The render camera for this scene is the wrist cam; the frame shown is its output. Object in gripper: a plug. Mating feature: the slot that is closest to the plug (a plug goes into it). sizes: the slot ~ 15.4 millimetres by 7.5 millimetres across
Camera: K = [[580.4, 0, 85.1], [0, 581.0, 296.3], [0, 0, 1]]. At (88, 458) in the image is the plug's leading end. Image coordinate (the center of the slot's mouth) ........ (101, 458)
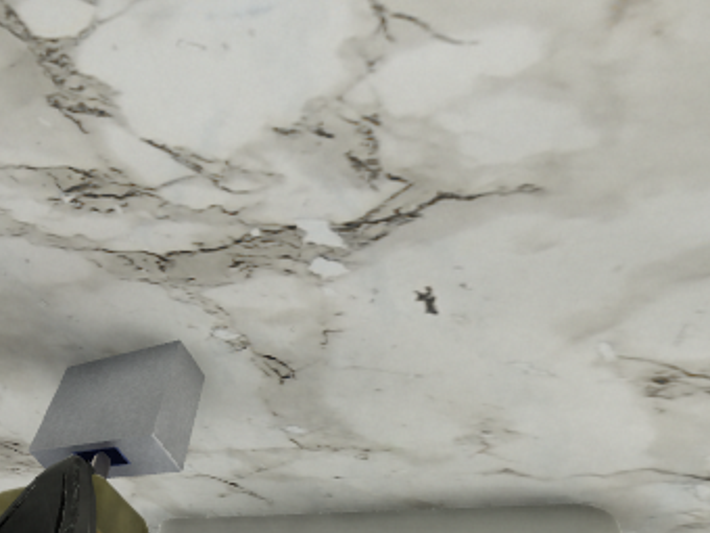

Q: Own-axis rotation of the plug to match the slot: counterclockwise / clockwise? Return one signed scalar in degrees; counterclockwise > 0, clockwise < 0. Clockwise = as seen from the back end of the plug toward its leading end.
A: -4
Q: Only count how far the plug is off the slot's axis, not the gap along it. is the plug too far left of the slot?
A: yes
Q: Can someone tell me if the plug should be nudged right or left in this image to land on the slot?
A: It should be nudged right.
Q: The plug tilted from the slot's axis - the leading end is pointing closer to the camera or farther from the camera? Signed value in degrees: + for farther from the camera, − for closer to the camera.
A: 2
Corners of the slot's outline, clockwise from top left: (74, 452), (115, 447), (128, 463), (88, 468)
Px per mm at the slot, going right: 3.4
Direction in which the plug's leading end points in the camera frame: [0.30, -0.62, 0.73]
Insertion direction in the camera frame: [0.32, -0.64, 0.70]
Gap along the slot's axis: 1.6 mm
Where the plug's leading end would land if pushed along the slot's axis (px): (90, 454)
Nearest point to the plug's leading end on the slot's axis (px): (99, 462)
